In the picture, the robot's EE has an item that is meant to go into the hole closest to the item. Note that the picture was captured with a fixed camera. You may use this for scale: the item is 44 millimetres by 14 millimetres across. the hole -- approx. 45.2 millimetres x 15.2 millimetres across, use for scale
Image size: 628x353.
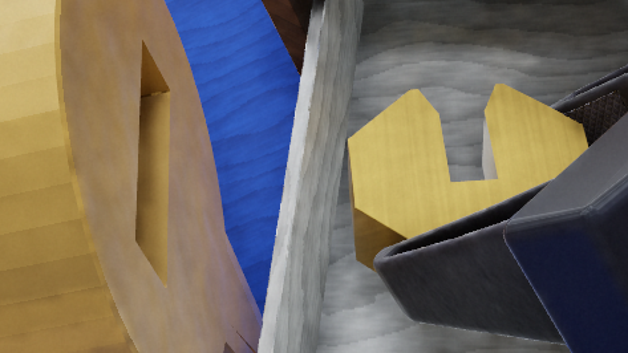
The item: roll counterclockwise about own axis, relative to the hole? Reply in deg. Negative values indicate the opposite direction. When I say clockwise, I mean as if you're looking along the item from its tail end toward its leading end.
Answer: -8
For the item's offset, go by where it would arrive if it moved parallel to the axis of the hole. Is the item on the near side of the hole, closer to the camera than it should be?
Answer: No
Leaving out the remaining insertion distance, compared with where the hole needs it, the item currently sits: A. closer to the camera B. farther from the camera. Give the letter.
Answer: B
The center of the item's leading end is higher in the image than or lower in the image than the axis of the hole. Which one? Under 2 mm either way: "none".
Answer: lower
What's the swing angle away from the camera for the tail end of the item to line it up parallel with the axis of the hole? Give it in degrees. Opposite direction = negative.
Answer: -12
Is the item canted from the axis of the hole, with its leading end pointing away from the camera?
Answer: no
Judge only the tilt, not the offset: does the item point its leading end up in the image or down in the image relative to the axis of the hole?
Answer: up
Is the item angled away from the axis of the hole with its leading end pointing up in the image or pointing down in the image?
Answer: up
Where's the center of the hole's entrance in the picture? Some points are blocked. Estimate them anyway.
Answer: (153, 160)
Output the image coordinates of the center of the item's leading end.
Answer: (351, 199)
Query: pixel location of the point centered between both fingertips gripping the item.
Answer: (480, 203)
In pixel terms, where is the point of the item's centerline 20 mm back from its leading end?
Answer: (459, 192)
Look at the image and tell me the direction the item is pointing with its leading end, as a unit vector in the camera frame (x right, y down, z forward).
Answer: [-1.00, 0.07, 0.02]
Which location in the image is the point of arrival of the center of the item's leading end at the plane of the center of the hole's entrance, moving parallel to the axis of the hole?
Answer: (200, 229)
